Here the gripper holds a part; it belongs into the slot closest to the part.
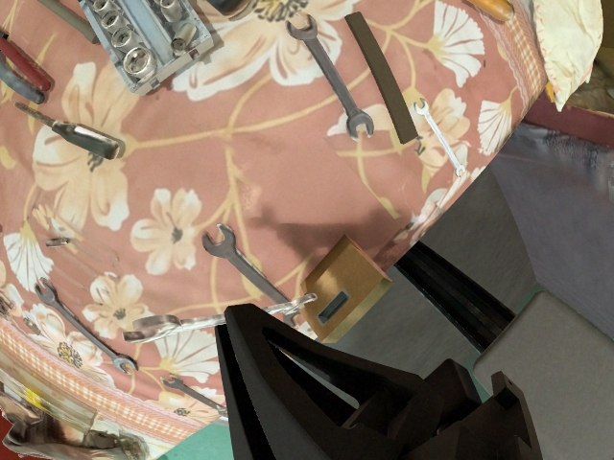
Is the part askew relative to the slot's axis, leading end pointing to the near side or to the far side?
far side

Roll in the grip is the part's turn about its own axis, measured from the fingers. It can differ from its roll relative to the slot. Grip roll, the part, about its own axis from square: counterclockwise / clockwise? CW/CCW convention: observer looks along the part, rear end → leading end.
clockwise

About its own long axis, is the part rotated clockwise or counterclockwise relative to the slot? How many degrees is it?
16° clockwise

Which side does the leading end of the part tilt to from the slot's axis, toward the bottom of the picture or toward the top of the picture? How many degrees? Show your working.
Leading end at (309, 302)
50 mm back along its center line: (245, 315)
If it were straight, that would be at (242, 284)
The difference has a component of 28.1 px toward the bottom of the picture
At about 2.34 px/mm, that's 28.1 / 2.34 = 12.0 mm
Its rear end leans asin(12.0 / 50) = 14° that way, so its leading end points toward the top of the picture
So: 14° up

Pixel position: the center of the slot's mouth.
(332, 307)

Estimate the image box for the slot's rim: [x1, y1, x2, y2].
[317, 290, 348, 324]

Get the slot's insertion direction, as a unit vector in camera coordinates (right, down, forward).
[0.57, 0.34, 0.74]

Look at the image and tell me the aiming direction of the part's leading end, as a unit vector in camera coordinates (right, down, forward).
[0.53, 0.10, 0.84]

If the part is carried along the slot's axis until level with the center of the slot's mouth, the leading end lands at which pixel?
(332, 307)
